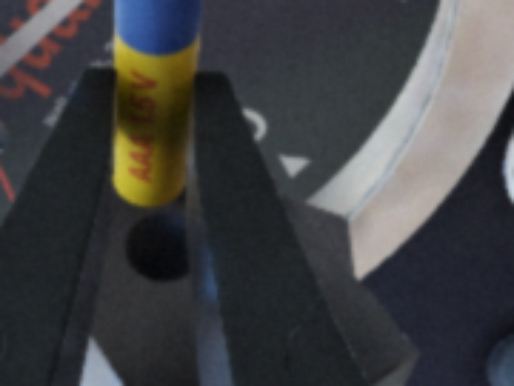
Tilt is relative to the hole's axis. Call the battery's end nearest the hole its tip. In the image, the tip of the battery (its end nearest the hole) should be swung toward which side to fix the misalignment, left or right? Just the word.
right
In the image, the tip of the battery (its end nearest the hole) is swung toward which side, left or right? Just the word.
left
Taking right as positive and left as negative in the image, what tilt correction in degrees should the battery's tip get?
4°
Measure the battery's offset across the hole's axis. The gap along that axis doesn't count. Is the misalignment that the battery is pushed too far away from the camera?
Yes
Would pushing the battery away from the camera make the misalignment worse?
Yes
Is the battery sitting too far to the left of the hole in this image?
Yes
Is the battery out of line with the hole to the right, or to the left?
left
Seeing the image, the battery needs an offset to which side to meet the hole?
The right
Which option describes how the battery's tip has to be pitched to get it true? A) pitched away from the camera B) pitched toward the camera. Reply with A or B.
A
